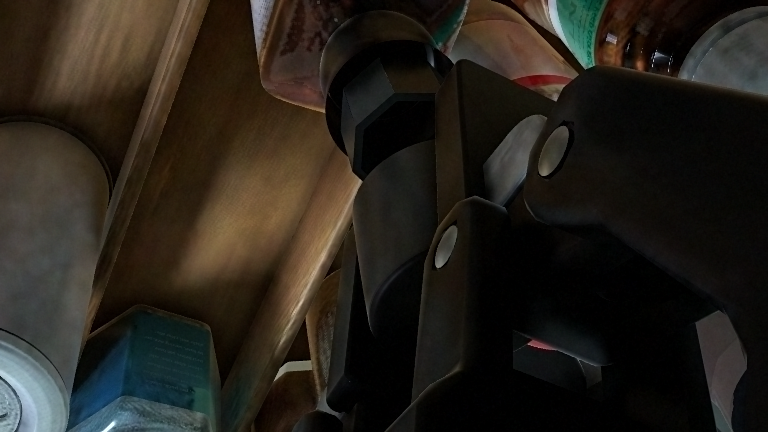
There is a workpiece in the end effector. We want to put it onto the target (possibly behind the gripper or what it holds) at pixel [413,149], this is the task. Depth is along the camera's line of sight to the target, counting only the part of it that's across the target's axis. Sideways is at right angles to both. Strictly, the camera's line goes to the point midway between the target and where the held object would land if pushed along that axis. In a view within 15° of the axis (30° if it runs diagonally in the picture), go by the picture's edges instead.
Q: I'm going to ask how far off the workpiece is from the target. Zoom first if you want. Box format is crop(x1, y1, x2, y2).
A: crop(260, 0, 600, 340)
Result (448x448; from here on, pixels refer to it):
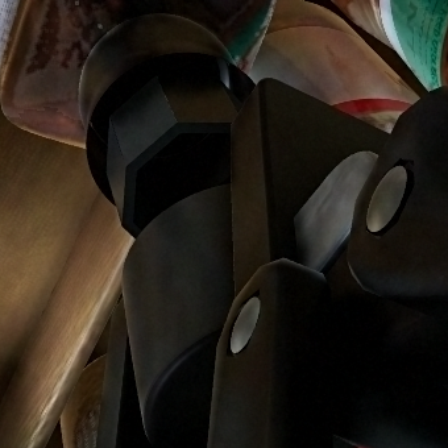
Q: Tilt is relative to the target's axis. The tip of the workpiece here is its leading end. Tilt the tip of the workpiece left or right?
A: Left
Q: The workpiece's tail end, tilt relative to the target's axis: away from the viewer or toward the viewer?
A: Away
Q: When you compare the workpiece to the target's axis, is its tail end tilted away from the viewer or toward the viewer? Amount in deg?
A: Away, 12°
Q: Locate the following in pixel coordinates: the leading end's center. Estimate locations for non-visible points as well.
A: [235, 271]
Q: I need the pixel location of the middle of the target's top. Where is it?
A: [202, 197]
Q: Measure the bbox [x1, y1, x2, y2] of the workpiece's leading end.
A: [121, 180, 348, 350]
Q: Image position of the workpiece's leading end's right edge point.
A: [345, 230]
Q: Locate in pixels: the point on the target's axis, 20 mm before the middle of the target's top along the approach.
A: [237, 278]
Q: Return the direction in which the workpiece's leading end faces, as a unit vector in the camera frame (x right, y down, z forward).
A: [-0.16, -0.69, 0.71]
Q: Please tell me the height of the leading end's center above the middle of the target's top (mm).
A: 18.4 mm
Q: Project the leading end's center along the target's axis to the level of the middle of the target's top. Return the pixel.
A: [203, 197]
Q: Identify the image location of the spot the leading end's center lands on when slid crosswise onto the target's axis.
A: [234, 270]
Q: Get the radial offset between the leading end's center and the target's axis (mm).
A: 0.2 mm
